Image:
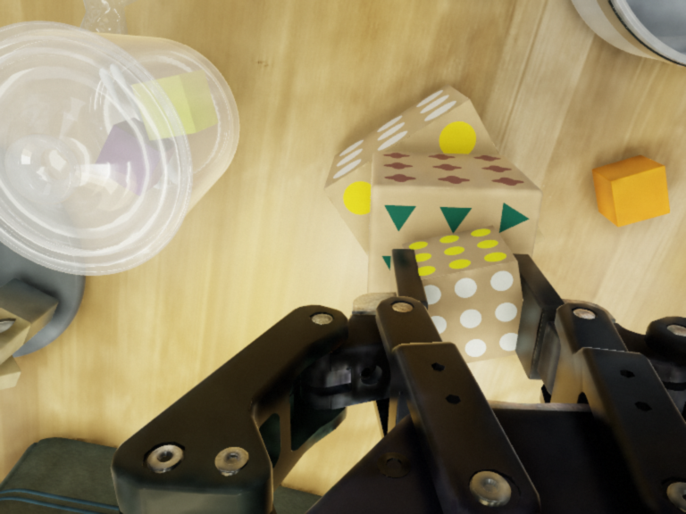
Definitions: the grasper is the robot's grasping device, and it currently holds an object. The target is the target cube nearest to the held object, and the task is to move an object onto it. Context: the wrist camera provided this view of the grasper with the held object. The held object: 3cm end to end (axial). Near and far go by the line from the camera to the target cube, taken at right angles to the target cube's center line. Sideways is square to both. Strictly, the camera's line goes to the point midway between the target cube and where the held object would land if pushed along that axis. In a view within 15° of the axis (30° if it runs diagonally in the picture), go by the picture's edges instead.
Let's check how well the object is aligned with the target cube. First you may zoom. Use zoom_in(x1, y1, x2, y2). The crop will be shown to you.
zoom_in(250, 80, 590, 420)
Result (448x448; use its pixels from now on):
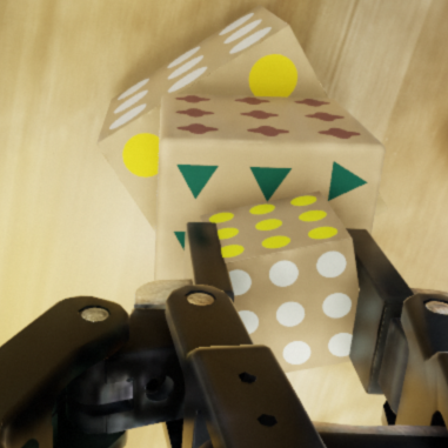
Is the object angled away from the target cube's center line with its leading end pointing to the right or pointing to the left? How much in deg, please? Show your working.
Leading end at (268, 256)
20 mm back along its center line: (282, 293)
If it were straight, that would be at (280, 293)
The difference has a component of 1.8 px to the right
At about 4.54 px/mm, that's 1.8 / 4.54 = 0.4 mm
Its tail end leans asin(0.4 / 20) = 1° that way, so its leading end points to the left
So: Left, 1 degree
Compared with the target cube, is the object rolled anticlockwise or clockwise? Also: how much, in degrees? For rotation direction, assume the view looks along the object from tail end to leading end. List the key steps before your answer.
Across its leading end, its midline runs from (210, 267) to (327, 244)
Matched to the target cube, that would run from (209, 254) to (327, 258)
So it's rolled about 14° anticlockwise
So: Anticlockwise, 14 degrees
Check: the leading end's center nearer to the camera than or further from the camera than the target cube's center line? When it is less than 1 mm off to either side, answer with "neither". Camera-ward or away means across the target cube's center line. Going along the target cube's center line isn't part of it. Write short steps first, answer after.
Leading end at (268, 256), target cube at (262, 245)
Gap along the axis ≈ 1.9 mm
Pushed straight on, it lands at (267, 253)
Its miss has a component of 8.8 px further from the camera
Scale that way ≈ 3.59 px/mm
Offset = 8.8 / 3.59 = 2.5 mm
So: Further
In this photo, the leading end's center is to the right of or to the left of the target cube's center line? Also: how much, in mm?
Right, 0.4 mm
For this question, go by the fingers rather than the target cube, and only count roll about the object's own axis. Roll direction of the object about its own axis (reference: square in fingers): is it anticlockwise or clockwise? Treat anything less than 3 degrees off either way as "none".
Anticlockwise
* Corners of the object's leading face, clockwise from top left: (199, 214), (320, 189), (334, 296), (220, 317)
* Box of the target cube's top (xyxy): [152, 138, 388, 341]
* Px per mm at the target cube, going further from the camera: 3.6
